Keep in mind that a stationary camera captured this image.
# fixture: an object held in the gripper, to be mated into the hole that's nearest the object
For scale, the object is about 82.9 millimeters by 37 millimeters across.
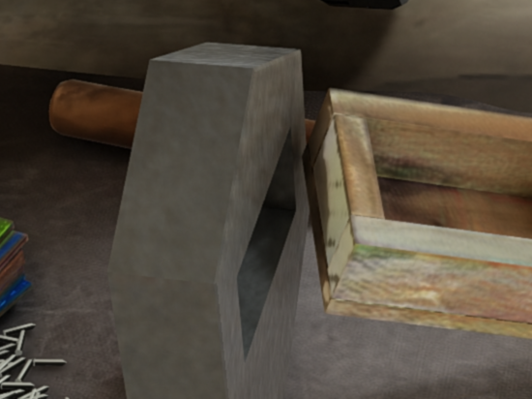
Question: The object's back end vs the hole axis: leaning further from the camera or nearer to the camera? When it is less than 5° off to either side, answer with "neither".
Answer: Further
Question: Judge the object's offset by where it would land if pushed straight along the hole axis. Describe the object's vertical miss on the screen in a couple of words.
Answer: Too far up
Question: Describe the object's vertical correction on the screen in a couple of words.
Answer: Move it down
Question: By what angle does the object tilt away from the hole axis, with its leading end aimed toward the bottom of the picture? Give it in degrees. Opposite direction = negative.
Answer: -2
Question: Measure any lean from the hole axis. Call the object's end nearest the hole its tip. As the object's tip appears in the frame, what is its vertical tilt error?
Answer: Tip tilted up
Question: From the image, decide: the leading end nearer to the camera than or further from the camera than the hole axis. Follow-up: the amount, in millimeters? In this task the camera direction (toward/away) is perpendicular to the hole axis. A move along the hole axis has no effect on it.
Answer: Further, 6.5 mm
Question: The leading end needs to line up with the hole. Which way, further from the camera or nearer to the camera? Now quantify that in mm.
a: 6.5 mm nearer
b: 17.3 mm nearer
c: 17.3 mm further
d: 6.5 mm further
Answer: a
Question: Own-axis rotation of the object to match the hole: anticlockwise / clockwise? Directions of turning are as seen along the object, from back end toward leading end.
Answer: Clockwise
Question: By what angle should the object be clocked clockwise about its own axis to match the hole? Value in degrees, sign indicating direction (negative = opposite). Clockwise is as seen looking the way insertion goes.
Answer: 3
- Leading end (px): (326, 197)
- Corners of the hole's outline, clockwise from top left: (290, 125), (296, 209), (244, 363), (236, 277)
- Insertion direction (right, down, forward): [-0.96, -0.10, 0.26]
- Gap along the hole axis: 18.6 mm
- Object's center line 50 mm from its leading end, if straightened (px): (462, 210)
